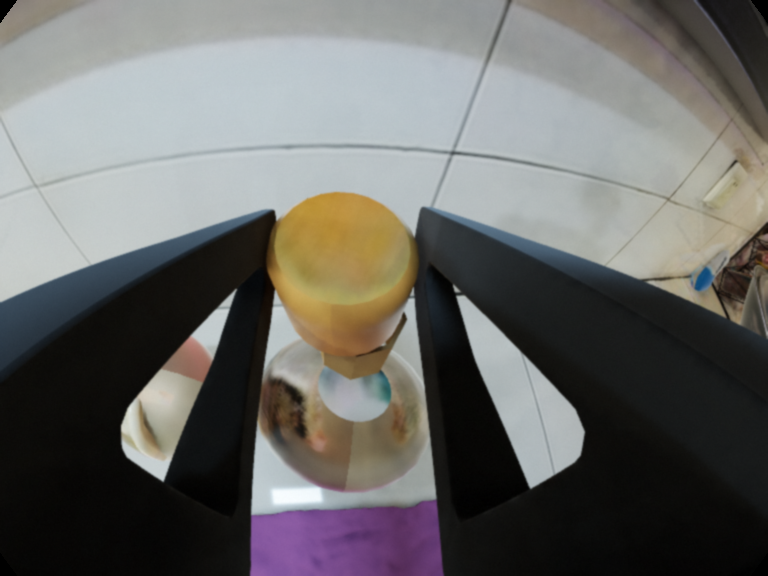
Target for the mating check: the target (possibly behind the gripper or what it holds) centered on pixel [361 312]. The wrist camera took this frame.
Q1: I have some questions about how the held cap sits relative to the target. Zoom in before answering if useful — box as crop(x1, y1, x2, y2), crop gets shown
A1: crop(190, 180, 440, 430)
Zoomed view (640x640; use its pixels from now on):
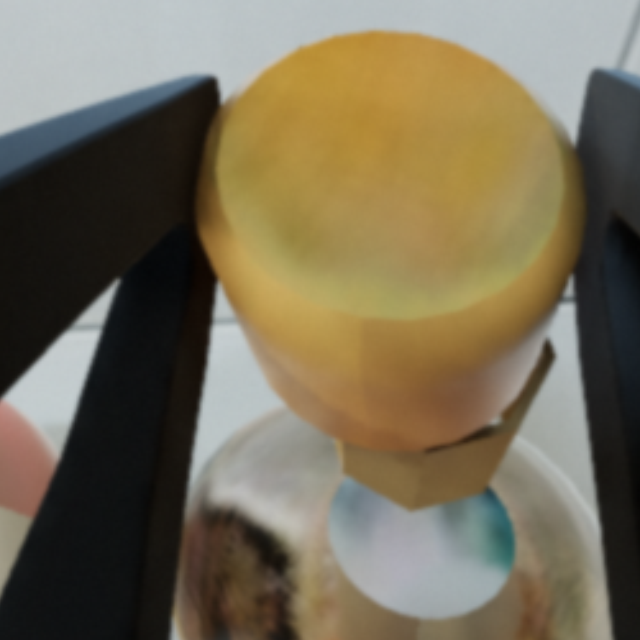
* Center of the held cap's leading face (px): (394,305)
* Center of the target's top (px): (439,340)
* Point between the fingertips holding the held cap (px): (397,135)
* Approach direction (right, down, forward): [-0.17, 0.52, 0.84]
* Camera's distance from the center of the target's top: 9.9 cm
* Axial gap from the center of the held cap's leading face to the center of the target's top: 7.6 mm
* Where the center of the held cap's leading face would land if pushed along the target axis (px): (390,336)
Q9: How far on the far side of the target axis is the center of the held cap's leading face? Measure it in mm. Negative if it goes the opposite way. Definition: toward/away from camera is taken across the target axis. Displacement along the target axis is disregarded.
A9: -0.7
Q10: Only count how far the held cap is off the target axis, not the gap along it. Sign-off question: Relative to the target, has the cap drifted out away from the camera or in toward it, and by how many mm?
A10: In toward the camera, 0.7 mm
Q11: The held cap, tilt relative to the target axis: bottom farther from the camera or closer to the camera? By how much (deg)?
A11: Farther, 5 degrees
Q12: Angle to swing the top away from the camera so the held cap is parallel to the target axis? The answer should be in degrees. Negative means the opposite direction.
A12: 5
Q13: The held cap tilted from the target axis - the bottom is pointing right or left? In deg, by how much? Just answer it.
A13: 0 degrees
